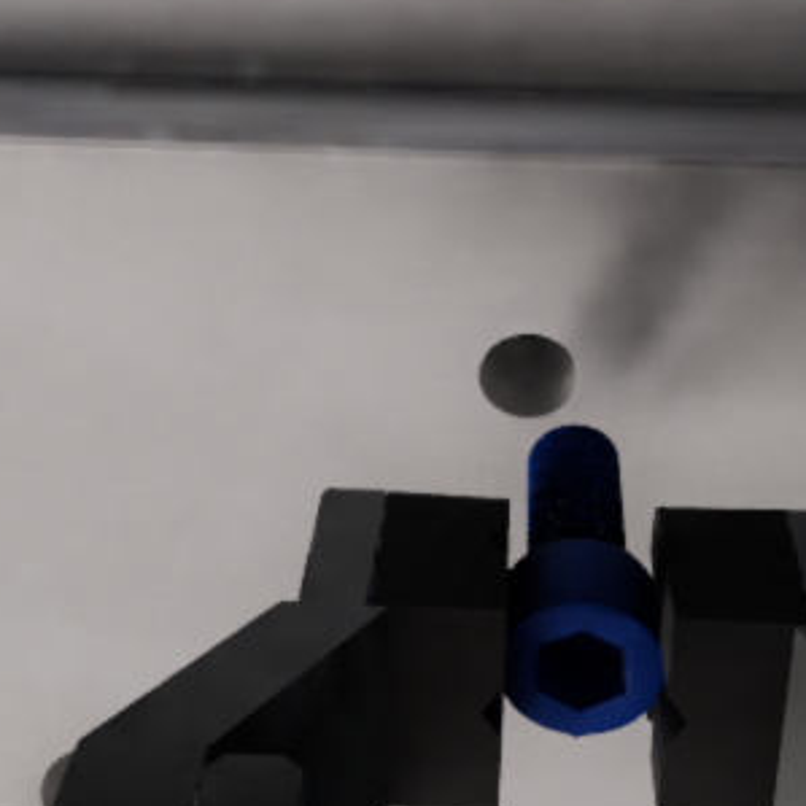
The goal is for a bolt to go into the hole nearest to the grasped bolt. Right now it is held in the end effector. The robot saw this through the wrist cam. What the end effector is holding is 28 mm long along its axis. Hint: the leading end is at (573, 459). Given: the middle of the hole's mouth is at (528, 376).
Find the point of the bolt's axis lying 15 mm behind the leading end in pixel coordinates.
(577, 562)
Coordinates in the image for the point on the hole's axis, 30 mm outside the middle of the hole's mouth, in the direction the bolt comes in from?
(526, 589)
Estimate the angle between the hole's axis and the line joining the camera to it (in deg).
33
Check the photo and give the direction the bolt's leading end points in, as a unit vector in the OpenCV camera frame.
[0.07, -0.42, 0.91]
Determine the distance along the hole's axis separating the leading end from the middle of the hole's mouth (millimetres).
8.4
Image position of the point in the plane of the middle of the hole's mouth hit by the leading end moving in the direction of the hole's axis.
(571, 407)
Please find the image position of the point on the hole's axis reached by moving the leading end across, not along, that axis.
(528, 428)
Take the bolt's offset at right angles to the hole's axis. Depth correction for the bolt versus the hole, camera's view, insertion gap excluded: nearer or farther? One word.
nearer
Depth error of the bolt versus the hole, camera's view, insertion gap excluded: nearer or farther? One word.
farther
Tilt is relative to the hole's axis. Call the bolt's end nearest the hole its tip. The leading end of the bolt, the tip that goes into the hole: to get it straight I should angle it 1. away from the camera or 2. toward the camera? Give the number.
2
